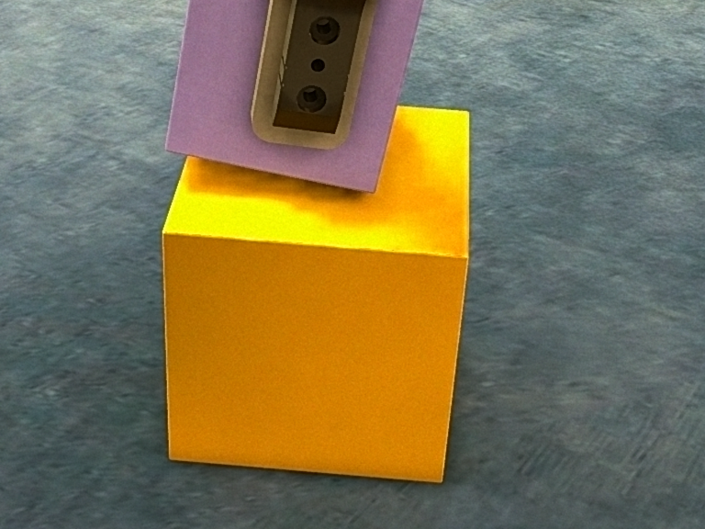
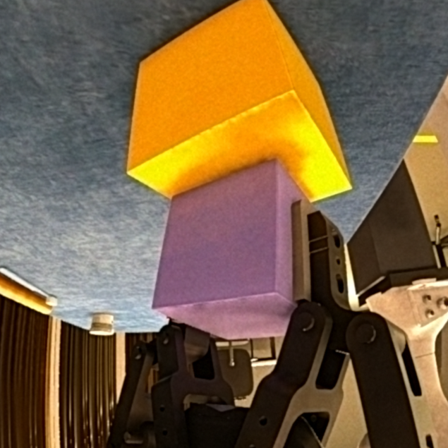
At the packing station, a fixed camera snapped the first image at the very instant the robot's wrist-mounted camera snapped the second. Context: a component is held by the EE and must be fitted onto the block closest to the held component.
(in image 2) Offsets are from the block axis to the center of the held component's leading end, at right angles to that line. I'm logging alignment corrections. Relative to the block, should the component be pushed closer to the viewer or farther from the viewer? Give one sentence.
It should be pushed closer to the viewer.
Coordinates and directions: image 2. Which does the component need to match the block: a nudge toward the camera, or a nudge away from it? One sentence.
It needs a nudge toward the camera.
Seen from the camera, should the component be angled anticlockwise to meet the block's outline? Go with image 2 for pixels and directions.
No
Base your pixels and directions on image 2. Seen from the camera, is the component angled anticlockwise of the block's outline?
Yes
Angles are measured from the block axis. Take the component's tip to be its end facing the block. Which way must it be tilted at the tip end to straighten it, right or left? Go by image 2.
left
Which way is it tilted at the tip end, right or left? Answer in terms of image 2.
right
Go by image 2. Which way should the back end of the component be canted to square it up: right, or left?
It should be canted right.
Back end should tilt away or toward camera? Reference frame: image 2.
away
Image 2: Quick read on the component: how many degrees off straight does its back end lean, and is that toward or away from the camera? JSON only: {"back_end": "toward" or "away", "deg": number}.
{"back_end": "toward", "deg": 6}
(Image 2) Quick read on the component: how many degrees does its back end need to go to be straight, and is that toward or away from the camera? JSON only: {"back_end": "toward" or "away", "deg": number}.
{"back_end": "away", "deg": 6}
